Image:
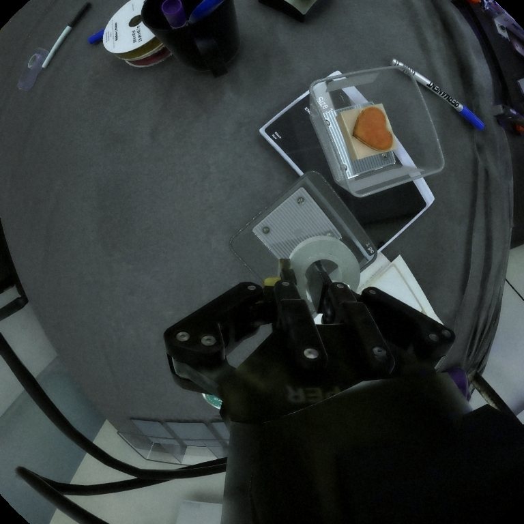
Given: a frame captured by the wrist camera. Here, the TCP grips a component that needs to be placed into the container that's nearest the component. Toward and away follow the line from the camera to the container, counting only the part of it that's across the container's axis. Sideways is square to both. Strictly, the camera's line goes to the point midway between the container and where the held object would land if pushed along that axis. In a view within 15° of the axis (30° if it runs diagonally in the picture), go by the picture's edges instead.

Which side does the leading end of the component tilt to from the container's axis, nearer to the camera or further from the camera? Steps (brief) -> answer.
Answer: If it were straight, the component would be seen about 23° from end-on
It's seen about 18° from end-on
Its rear end leans 23 - 18 = 5° nearer to the camera, so its leading end points further from the camera
Answer: further
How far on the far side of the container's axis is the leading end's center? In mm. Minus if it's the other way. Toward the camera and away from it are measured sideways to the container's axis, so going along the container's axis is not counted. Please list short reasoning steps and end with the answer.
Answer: Leading end at x=321, y=269, container at x=306, y=249
Gap along the axis ≈ 21.3 mm
Pushed straight in, it lands at x=316, y=261
Its miss has a component of 15.1 px further from the camera
Scale that way ≈ 1.11 px/mm
Offset = 15.1 / 1.11 = 13.6 mm
Answer: 13.6
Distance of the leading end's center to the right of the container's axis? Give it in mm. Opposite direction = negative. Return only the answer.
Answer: 3.0
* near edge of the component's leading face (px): x=305, y=239
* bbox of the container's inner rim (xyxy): [227, 168, 378, 318]
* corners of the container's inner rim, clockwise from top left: x=227, y=244, x=314, y=168, x=378, y=255, x=297, y=318
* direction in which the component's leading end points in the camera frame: [0.15, -0.27, 0.95]
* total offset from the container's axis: 14.0 mm
